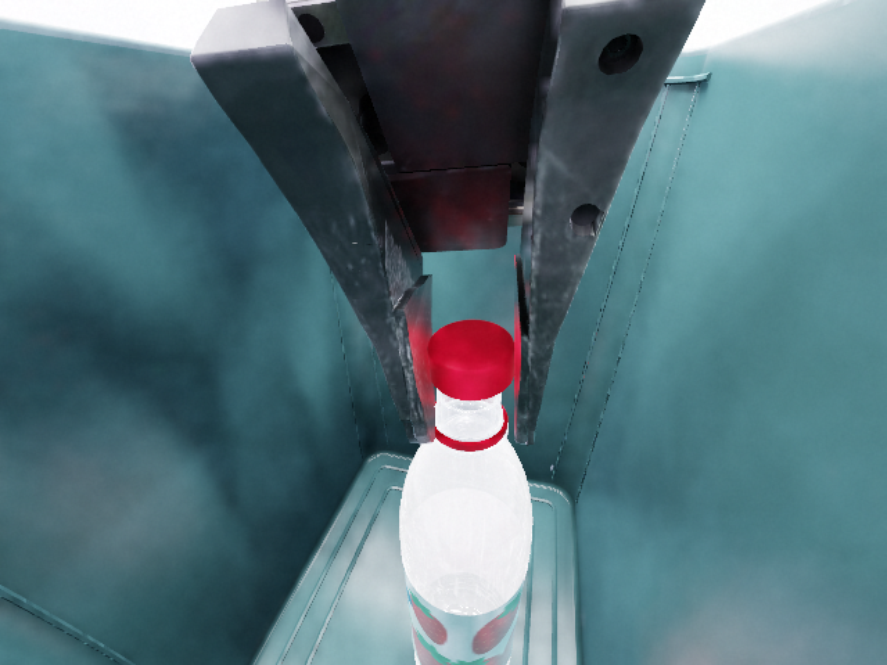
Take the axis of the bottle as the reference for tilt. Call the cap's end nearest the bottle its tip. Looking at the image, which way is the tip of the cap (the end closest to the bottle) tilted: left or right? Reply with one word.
right
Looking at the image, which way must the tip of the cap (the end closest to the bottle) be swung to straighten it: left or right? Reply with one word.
left
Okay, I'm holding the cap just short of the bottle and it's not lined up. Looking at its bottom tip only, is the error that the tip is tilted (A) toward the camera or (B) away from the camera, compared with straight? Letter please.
B
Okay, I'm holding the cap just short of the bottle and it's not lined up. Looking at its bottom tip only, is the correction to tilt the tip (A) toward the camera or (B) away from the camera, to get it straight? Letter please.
A
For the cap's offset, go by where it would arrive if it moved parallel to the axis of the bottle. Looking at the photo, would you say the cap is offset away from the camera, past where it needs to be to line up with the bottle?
Yes
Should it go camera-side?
Yes.
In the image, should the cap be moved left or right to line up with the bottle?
Left
